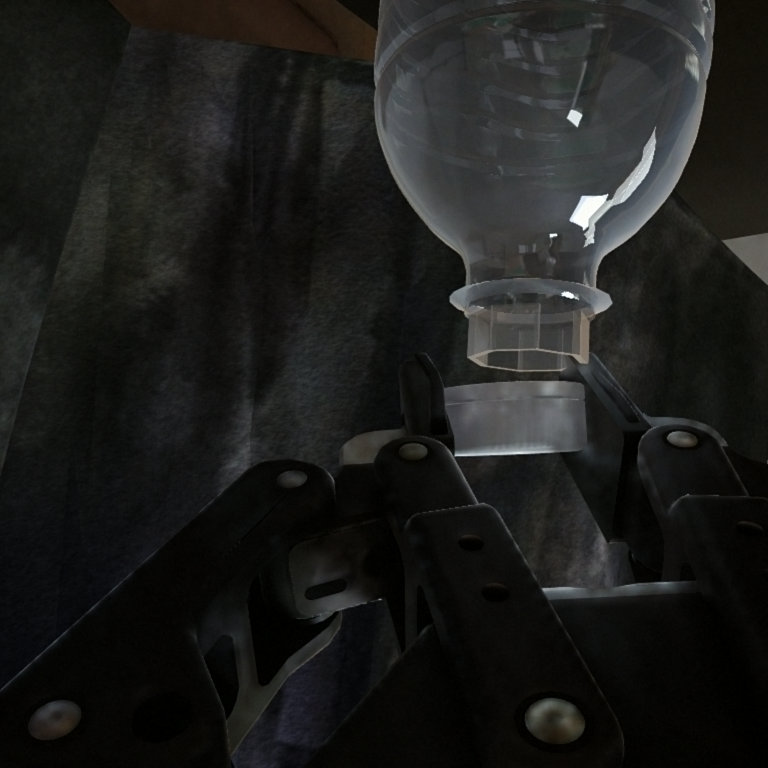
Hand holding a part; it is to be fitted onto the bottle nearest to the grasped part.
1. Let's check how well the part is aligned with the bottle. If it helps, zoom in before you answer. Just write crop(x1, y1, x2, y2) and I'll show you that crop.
crop(400, 270, 650, 520)
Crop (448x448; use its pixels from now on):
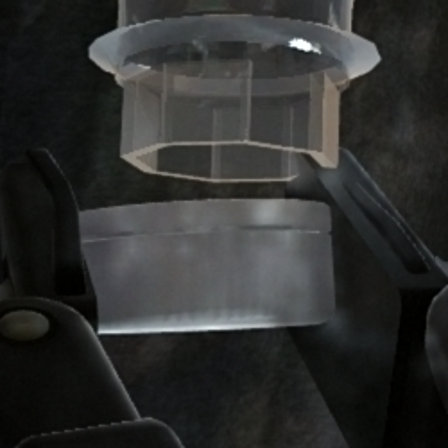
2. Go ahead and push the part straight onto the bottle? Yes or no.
No. Tilt the part's rear end 5° left and 4° closer to the camera, pivoting on its leading end. Shift the part 3.8 mm right and 3.1 mm farther from the camera. Then guide it straight on.
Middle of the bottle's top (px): [229, 163]
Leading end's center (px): [191, 213]
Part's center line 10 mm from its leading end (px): [196, 307]
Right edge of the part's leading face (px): [329, 206]
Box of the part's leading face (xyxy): [56, 198, 329, 226]
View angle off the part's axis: 85°
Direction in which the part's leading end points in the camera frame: [-0.04, -0.99, 0.10]
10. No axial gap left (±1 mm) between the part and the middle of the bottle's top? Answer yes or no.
No
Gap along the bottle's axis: 6.2 mm
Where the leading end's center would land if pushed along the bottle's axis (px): [193, 156]
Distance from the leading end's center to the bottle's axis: 5.0 mm
